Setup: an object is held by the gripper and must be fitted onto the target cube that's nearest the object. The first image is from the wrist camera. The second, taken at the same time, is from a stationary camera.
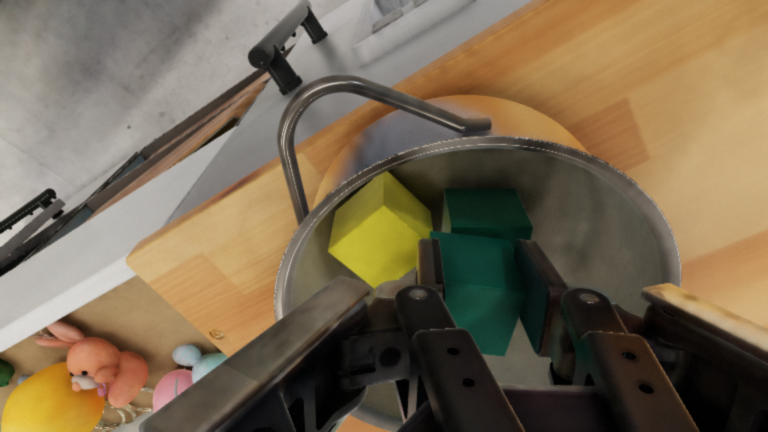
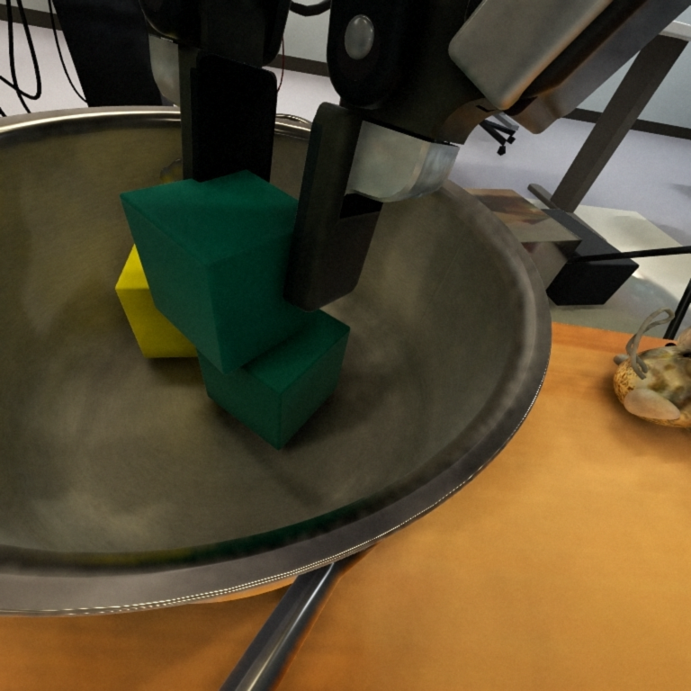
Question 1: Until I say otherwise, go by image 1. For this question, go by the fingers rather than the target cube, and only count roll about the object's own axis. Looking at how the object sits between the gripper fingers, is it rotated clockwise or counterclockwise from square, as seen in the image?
Clockwise
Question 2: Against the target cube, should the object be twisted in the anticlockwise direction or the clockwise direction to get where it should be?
anticlockwise
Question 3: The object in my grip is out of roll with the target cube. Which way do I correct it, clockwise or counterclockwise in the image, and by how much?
Counterclockwise, by 7°.
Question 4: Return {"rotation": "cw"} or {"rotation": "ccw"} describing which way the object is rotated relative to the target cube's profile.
{"rotation": "cw"}
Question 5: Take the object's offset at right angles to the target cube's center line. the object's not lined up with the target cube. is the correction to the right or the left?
to the right
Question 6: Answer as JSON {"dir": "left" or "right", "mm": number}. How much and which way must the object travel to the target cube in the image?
{"dir": "right", "mm": 10}
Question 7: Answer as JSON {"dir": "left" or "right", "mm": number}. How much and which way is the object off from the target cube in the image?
{"dir": "left", "mm": 10}
